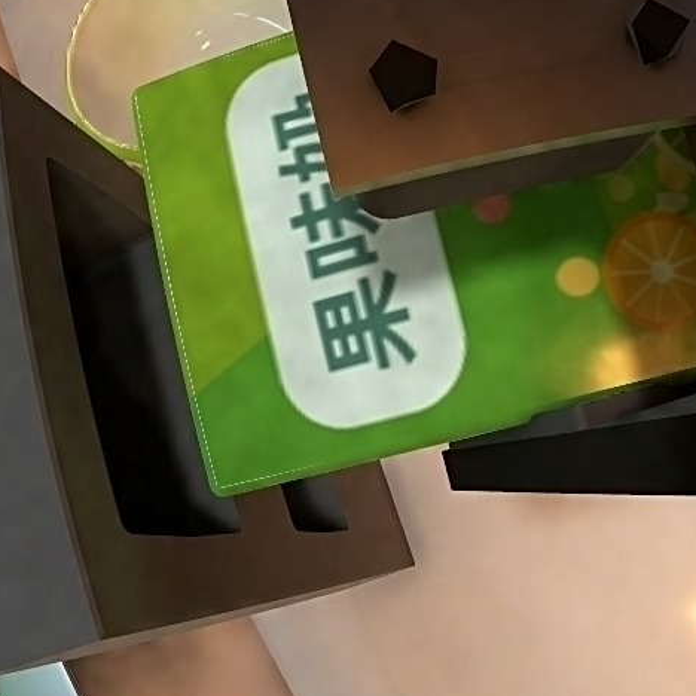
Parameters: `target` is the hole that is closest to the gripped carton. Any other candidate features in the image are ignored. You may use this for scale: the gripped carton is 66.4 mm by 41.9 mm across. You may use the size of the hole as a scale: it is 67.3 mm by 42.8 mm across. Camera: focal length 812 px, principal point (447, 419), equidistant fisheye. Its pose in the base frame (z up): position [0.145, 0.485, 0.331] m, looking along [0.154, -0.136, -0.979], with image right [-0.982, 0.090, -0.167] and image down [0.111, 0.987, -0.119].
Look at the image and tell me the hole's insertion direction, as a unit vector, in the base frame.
[0.97, 0.25, 0.00]
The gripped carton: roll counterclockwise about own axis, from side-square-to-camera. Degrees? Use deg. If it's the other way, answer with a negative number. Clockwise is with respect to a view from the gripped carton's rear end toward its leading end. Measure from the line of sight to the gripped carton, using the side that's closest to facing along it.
-12
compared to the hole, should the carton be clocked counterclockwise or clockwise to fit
clockwise
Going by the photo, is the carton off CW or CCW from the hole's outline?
It's off 10° CCW.
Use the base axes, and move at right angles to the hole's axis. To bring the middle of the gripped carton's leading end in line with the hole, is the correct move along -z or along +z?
-z
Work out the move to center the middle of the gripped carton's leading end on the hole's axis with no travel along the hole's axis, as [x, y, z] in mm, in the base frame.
[-0.9, 3.4, -1.2]
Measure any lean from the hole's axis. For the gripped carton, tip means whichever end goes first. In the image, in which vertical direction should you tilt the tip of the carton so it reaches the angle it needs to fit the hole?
Down
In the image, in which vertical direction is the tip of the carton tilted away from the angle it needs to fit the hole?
Up
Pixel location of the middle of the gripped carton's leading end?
(211, 298)
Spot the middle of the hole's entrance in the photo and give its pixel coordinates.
(143, 353)
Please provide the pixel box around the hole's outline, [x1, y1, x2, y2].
[44, 150, 244, 537]
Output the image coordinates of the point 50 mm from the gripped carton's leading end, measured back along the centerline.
(498, 216)
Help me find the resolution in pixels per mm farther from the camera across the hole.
2.3
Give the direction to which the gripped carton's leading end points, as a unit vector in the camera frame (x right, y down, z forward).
[-0.96, 0.24, 0.11]
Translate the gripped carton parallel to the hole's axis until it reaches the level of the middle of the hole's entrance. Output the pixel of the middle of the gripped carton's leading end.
(135, 333)
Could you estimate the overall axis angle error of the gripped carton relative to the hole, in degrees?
7°
